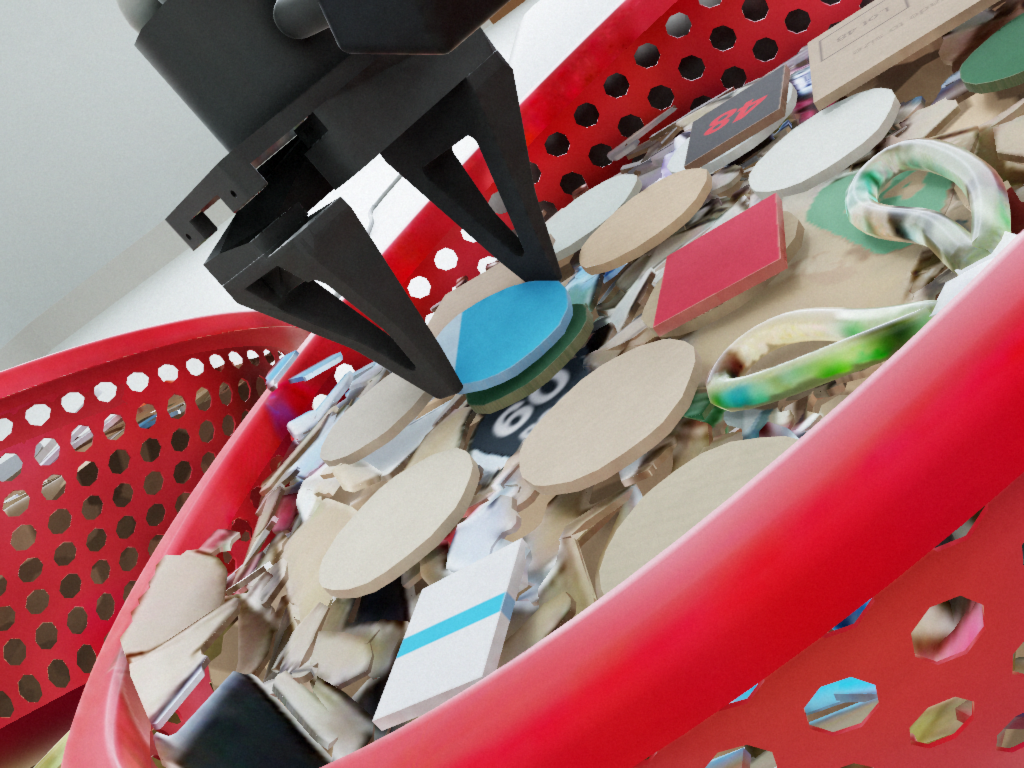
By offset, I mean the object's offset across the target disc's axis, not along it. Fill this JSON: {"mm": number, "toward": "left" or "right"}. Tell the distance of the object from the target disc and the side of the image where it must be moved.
{"mm": 2.8, "toward": "right"}
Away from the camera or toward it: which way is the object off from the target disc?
away
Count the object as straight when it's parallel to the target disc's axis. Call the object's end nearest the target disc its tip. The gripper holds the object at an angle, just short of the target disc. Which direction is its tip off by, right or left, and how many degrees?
Left, 7 degrees
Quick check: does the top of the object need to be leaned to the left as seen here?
Yes.
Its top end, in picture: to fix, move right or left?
left
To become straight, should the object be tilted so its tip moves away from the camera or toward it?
It should be tilted so its tip moves toward the camera.
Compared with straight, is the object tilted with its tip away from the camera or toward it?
It's tilted with its tip away from the camera.
